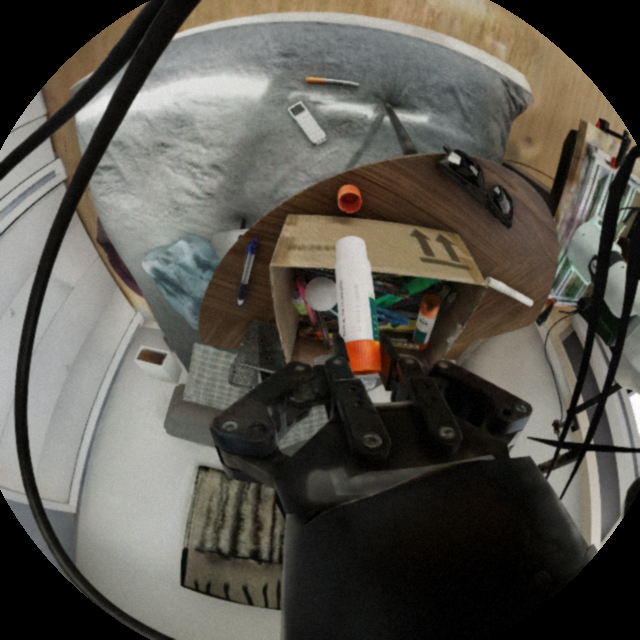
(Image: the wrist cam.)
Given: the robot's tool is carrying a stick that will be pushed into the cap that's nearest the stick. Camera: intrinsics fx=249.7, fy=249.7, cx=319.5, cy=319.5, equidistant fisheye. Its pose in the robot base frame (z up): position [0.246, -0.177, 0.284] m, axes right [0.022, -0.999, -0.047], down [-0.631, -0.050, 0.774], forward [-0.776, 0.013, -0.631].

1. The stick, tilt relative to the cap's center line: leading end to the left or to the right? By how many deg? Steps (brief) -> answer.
Leading end at x=350, y=245
50 mm back along its center line: x=356, y=303
If it were straight, that would be at x=353, y=288
The difference has a component of 1.5 px to the right
At about 1.49 px/mm, that's 1.5 / 1.49 = 1.0 mm
Its tail end leans asin(1.0 / 50) = 1° that way, so its leading end points to the left
=> 1 deg left
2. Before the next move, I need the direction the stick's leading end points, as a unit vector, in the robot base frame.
[0.33, 0.08, -0.94]
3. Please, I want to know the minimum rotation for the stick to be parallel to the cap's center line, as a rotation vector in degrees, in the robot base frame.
[-5, 19, 0]
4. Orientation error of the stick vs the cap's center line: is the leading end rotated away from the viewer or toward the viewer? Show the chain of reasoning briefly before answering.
Leading end at x=350, y=245
50 mm back along its center line: x=356, y=303
If it were straight, that would be at x=353, y=288
The difference has a component of 17.9 px away from the viewer
At about 1.05 px/mm, that's 17.9 / 1.05 = 17.0 mm
Its tail end leans asin(17.0 / 50) = 20° that way, so its leading end points toward the viewer
=> toward
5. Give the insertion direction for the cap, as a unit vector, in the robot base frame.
[0.00, 0.00, -1.00]
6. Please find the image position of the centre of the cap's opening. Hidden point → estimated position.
x=349, y=202
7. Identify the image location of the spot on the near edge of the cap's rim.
x=348, y=192
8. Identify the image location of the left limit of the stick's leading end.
x=335, y=247
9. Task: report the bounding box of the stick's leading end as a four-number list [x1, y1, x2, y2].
[335, 236, 365, 253]
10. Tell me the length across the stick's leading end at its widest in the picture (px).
30
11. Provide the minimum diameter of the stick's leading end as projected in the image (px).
17
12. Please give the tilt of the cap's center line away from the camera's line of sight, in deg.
24
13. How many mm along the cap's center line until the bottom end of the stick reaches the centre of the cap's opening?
Unclear from this far: roughly 69 to 98 mm. A closer look would settle it.
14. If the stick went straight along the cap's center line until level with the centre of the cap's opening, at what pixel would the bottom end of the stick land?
x=346, y=199
